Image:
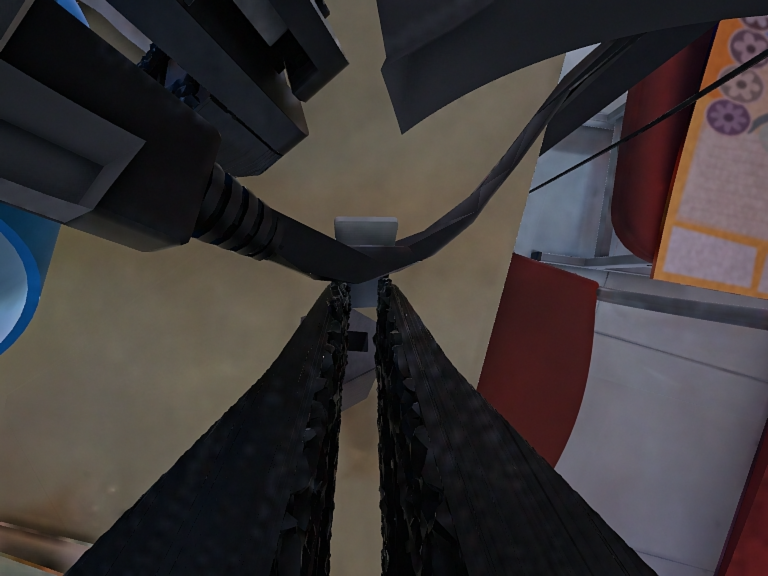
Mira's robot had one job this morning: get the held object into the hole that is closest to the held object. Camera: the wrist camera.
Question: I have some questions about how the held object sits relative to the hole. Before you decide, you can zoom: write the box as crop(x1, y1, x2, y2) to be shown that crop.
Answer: crop(240, 160, 470, 390)
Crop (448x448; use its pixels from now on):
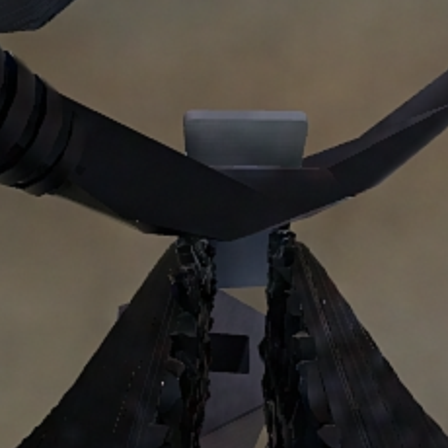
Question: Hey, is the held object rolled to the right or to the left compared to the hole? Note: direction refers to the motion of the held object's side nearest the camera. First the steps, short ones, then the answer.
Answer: Across its leading end, its midline runs from (195, 286) to (278, 282)
Matched to the hole, that would run from (195, 282) to (278, 285)
So it's rolled about 5° to the right
=> right
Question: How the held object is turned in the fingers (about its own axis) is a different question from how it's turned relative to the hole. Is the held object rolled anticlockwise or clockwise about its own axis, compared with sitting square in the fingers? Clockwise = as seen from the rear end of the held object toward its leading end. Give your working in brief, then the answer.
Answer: Across its leading end, its midline runs from (195, 286) to (278, 282)
Square in the fingers, that would run from (195, 283) to (278, 285)
So it's rolled about 5° anticlockwise
=> anticlockwise
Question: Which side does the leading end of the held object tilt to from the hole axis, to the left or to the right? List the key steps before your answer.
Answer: Leading end at (237, 284)
30 mm back along its center line: (247, 123)
If it were straight, that would be at (281, 110)
The difference has a component of 29.9 px to the left
At about 9.87 px/mm, that's 29.9 / 9.87 = 3.0 mm
Its rear end leans asin(3.0 / 30) = 6° that way, so its leading end points to the right
=> right
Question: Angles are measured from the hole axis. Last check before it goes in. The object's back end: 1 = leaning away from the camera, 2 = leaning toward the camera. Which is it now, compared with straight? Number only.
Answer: 2
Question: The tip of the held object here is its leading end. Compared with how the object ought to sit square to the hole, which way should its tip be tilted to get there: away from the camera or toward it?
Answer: Toward it
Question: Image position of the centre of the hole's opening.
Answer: (195, 350)
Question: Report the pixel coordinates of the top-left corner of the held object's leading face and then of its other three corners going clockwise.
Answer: (195, 281), (277, 278), (279, 286), (195, 290)
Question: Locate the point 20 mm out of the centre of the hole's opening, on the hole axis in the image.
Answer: (209, 276)
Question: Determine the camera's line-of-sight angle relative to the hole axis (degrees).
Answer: 31°
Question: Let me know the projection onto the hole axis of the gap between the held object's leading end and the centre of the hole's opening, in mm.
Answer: 18.6 mm
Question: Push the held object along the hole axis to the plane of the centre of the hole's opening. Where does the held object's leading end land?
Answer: (220, 351)
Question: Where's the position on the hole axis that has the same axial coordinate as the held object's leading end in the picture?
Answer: (208, 282)
